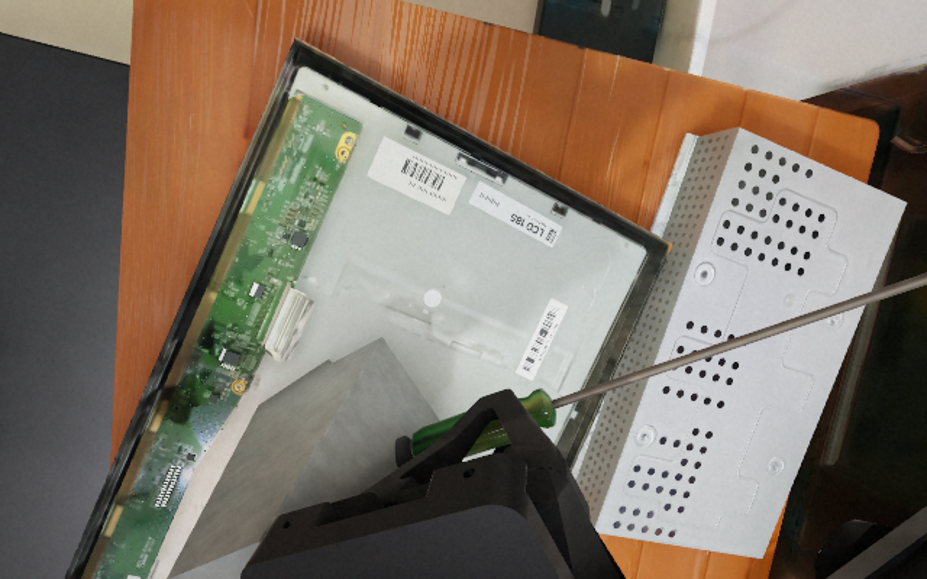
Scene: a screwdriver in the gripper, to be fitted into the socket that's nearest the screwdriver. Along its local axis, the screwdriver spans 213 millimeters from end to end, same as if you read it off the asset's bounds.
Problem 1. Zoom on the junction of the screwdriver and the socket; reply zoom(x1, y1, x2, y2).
zoom(300, 320, 500, 520)
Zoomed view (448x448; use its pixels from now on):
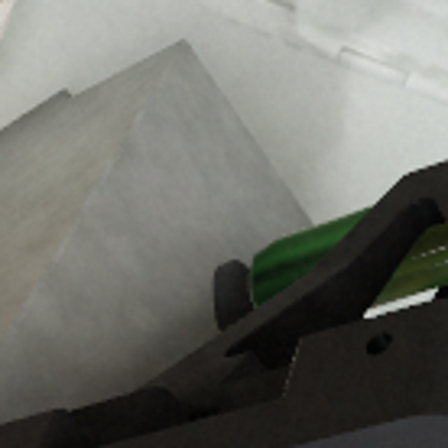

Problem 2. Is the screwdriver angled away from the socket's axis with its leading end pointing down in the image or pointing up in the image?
Up

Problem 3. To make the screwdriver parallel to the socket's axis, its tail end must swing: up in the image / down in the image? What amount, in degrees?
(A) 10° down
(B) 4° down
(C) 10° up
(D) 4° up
D

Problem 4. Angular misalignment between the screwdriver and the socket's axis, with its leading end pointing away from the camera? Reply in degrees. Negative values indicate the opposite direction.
-3

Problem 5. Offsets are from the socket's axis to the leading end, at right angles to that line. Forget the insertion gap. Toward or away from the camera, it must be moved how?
Toward the camera

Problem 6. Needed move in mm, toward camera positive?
3.2 mm

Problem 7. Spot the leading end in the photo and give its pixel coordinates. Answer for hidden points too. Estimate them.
[258, 294]

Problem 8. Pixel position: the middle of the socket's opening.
[245, 314]

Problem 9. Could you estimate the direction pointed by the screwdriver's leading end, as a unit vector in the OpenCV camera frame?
[-0.90, 0.38, 0.23]

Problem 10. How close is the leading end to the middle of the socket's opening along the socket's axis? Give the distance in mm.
2.3 mm

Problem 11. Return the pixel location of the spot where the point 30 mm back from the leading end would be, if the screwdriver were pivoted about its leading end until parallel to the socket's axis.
[393, 236]

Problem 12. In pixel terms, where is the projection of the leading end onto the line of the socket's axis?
[255, 310]

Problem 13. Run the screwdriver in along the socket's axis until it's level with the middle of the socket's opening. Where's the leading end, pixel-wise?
[249, 298]
